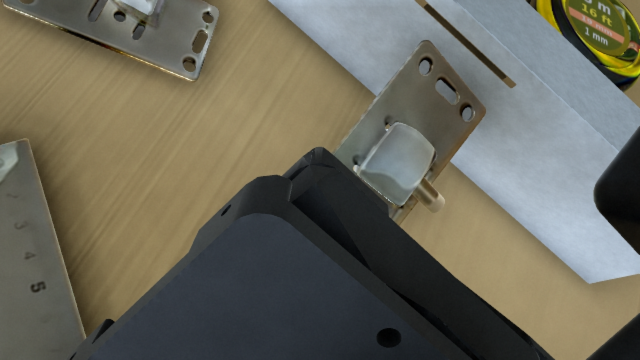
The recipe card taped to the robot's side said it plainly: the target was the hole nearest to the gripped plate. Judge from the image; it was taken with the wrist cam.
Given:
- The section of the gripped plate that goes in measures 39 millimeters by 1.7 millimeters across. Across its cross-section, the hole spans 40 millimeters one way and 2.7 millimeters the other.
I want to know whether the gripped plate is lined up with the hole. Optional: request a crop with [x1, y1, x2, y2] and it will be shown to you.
[300, 0, 580, 280]
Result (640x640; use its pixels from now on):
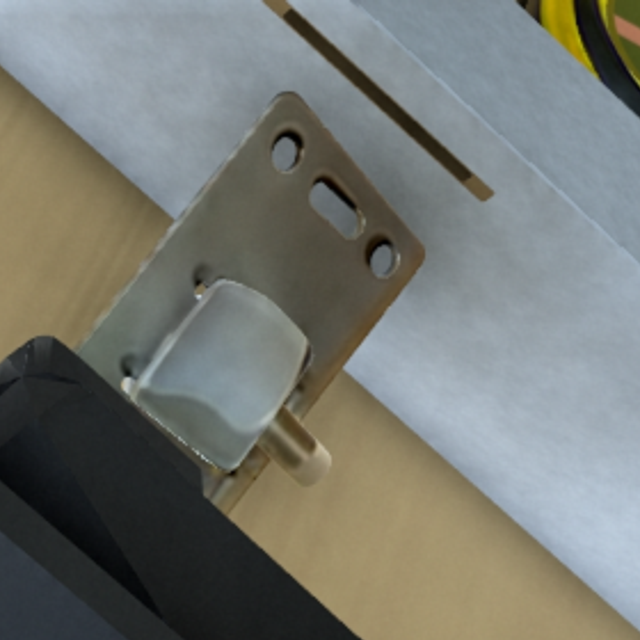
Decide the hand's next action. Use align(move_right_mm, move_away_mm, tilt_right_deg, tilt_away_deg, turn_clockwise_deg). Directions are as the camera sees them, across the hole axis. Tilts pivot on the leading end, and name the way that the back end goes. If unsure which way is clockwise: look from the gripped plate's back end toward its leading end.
align(-4.3, 2.3, 3, -26, -22)
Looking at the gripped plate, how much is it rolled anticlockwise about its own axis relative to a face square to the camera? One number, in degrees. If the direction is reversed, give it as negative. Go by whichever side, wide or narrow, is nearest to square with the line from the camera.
-33
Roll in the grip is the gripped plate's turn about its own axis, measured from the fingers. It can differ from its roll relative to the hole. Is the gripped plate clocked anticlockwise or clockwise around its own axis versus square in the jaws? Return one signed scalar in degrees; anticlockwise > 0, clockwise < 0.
-12
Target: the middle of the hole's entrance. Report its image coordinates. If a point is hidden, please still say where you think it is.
(378, 96)
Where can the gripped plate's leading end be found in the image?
(361, 169)
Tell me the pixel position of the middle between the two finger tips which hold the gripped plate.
(112, 486)
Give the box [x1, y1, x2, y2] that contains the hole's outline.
[281, 7, 473, 183]
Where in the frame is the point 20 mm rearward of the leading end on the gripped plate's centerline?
(281, 271)
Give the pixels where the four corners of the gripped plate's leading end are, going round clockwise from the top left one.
(285, 84), (291, 84), (432, 247), (425, 245)
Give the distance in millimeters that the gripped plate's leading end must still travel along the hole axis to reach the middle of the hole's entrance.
18 mm
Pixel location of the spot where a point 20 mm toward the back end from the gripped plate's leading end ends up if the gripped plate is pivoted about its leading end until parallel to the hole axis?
(305, 252)
